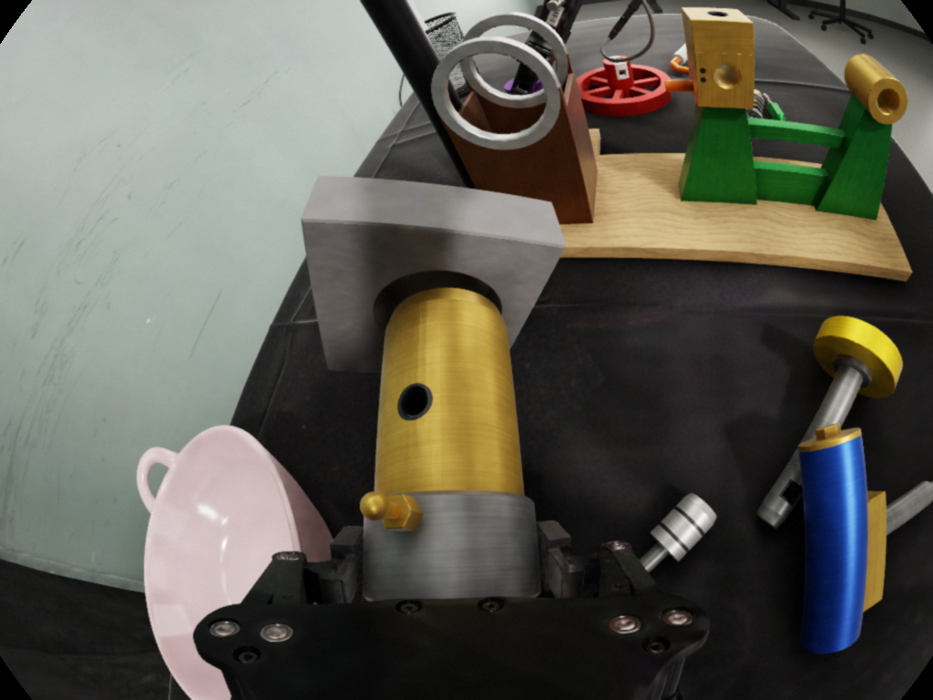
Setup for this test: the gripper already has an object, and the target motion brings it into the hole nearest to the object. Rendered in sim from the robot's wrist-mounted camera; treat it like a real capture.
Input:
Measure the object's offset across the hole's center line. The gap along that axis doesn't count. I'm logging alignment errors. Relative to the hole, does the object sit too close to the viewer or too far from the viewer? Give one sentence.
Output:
It sits too far from the viewer.

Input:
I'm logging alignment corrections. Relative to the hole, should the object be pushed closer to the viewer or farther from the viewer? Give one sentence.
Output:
It should be pushed closer to the viewer.

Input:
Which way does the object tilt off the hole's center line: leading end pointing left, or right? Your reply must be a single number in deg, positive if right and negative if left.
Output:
1

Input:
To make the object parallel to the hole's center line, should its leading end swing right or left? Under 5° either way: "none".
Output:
none
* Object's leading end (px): (446, 324)
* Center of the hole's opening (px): (437, 315)
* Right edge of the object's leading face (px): (501, 323)
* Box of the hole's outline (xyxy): [372, 270, 502, 349]
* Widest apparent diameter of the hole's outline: 129 px
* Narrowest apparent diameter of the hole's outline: 78 px
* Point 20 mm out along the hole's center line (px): (437, 357)
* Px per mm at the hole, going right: 2.4
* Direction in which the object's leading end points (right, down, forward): [-0.04, -0.84, 0.54]
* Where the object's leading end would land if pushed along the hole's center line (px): (446, 322)
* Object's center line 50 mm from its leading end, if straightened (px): (449, 438)
